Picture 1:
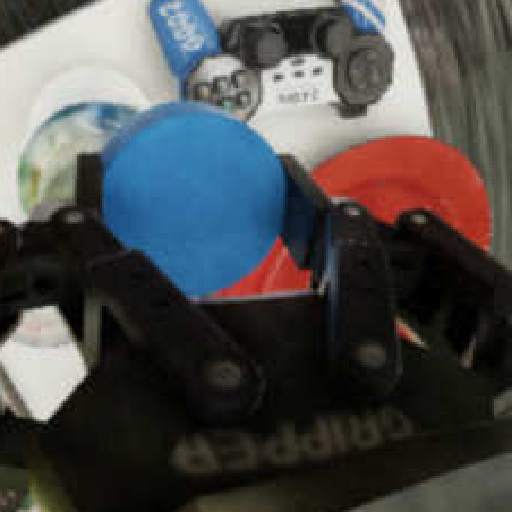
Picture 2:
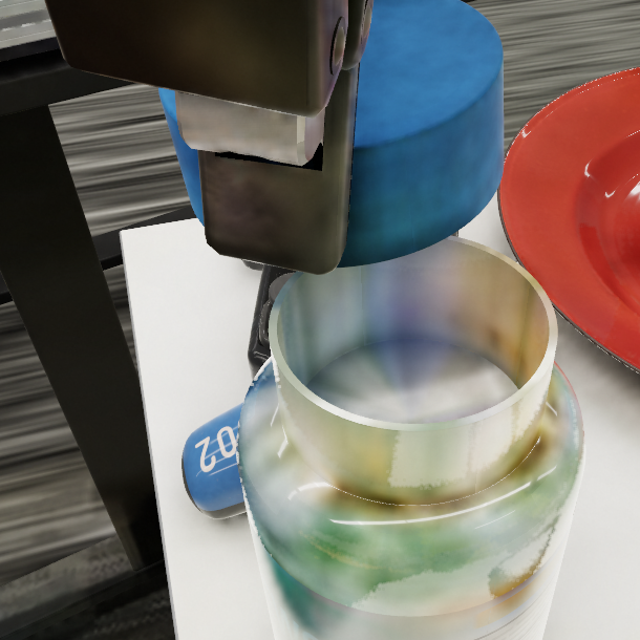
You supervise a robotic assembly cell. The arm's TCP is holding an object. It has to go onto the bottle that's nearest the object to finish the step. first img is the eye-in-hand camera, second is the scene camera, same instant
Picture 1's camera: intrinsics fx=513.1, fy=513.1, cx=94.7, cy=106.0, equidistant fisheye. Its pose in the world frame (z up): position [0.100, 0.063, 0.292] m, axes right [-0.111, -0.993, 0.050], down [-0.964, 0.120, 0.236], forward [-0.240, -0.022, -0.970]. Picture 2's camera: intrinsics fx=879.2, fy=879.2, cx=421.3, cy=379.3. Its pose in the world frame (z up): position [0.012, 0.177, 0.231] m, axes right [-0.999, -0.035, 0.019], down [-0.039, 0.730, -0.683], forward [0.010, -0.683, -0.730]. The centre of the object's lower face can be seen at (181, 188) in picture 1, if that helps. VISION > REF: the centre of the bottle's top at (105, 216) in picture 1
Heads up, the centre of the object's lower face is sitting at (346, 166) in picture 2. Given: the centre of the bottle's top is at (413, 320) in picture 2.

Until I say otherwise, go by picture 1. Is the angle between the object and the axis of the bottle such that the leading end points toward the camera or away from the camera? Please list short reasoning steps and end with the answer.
Leading end at (181, 188)
20 mm back along its center line: (193, 209)
If it were straight, that would be at (195, 213)
The difference has a component of 4.7 px toward the camera
At about 2.91 px/mm, that's 4.7 / 2.91 = 1.6 mm
Its tail end leans asin(1.6 / 20) = 5° that way, so its leading end points away from the camera
Answer: Away
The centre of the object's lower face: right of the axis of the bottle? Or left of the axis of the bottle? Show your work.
Leading end at (181, 188), bottle at (105, 216)
Gap along the axis ≈ 14.6 mm
Pushed straight on, it lands at (173, 172)
Its miss has a component of 78.6 px right
Scale that way ≈ 2.75 px/mm
Offset = 78.6 / 2.75 = 28.6 mm
Answer: Right
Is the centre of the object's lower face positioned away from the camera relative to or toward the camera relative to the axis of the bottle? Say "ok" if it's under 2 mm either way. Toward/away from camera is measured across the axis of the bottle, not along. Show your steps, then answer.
Picture 1: leading end at (181, 188), bottle at (105, 216)
Picture 2: leading end at (346, 166), bottle at (413, 320)
Let g be the gap along the axis, d the offset away from picture 1's camera, and s the offset to the right in picture 1
s ≈ 28.6 mm
In picture 1 it looks -5.3 mm out along the axis: 0.44 g + 0.88 d - 0.15 s = -5.3
In picture 2 it looks 28.9 mm out along the axis: 0.73 g + 0.12 d + 0.67 s = 28.9
Solving: g = 14.7 mm, d = -8.5 mm
Answer: Toward
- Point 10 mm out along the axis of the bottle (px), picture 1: (107, 229)
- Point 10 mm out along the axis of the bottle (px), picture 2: (413, 277)
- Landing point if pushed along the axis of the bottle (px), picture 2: (349, 228)
